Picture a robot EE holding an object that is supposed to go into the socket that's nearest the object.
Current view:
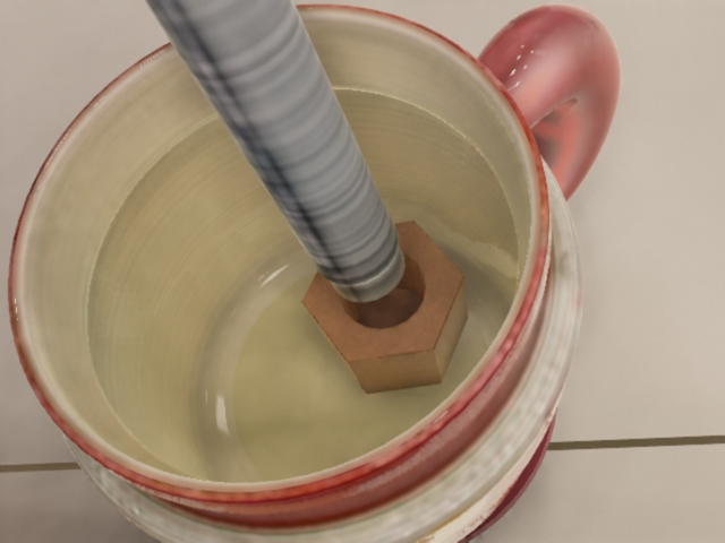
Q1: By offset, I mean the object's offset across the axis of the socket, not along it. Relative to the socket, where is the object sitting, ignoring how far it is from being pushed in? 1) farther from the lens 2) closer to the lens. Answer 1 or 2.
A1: 2

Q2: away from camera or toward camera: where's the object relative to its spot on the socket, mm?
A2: toward camera, 1.6 mm

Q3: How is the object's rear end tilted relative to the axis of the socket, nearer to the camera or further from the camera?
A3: further

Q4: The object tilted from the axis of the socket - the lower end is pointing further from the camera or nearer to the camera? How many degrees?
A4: 12° nearer

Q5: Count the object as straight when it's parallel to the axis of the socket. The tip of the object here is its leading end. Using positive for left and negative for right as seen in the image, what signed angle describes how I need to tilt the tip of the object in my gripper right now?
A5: 5°

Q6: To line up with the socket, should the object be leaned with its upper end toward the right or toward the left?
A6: Its upper end should be leaned toward the right.

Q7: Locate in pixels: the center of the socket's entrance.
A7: [381, 287]

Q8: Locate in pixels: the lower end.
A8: [370, 274]

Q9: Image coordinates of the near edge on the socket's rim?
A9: [395, 326]

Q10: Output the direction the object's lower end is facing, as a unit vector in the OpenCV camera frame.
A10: [0.31, 0.56, 0.77]

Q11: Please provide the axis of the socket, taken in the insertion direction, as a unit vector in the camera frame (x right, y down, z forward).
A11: [0.17, 0.43, 0.89]

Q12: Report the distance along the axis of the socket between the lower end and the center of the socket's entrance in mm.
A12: 11.1 mm

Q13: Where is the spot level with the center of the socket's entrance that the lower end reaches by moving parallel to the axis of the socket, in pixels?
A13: [378, 295]
